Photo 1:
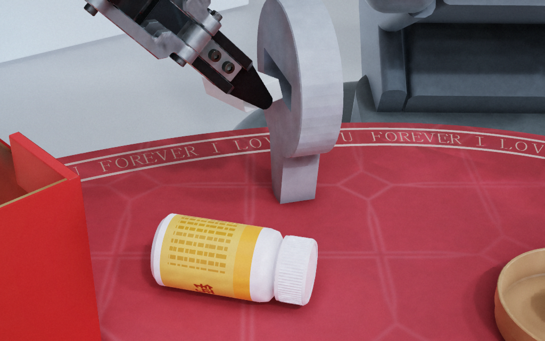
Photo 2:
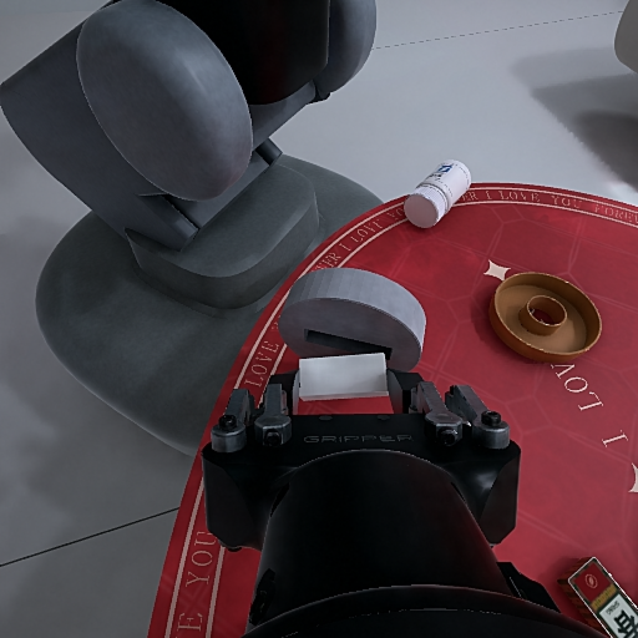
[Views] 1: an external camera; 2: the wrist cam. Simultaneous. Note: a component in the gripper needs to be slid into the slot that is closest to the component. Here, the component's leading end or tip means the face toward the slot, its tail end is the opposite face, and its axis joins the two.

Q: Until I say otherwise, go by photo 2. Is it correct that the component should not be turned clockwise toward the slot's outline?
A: No

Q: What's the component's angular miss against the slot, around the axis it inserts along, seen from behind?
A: 10 degrees counterclockwise

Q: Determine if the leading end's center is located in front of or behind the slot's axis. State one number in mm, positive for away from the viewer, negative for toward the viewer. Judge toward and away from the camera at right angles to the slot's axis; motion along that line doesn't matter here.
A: 0

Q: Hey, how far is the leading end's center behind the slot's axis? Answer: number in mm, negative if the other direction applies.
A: 0

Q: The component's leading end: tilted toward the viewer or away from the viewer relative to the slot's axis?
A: Toward

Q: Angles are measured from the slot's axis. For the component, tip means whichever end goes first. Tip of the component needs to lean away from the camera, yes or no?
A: Yes

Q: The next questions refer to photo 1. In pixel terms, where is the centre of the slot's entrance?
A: (276,78)

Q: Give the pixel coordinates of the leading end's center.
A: (258,79)

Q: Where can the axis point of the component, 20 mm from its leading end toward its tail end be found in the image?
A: (226,92)

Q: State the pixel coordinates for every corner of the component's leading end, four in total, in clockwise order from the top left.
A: (235,62), (278,78), (283,98), (240,80)

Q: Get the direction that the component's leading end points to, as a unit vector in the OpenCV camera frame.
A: [0.85, -0.39, 0.36]

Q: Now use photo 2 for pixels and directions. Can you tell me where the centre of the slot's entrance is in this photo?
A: (347,344)

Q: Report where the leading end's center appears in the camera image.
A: (342,358)

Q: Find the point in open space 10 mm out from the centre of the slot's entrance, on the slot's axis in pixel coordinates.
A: (343,358)

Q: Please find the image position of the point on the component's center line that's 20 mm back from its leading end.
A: (343,392)

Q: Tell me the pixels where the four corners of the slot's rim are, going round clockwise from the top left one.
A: (303,328), (393,348), (389,360), (304,341)

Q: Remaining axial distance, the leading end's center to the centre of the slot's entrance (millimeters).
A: 10 mm

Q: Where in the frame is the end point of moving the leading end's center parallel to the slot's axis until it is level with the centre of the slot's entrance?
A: (345,344)

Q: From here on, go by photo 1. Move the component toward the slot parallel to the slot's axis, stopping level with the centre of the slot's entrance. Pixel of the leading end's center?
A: (276,77)

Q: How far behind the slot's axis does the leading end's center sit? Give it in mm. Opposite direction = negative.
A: 1

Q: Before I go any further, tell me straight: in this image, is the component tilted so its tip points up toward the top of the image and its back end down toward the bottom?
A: Yes
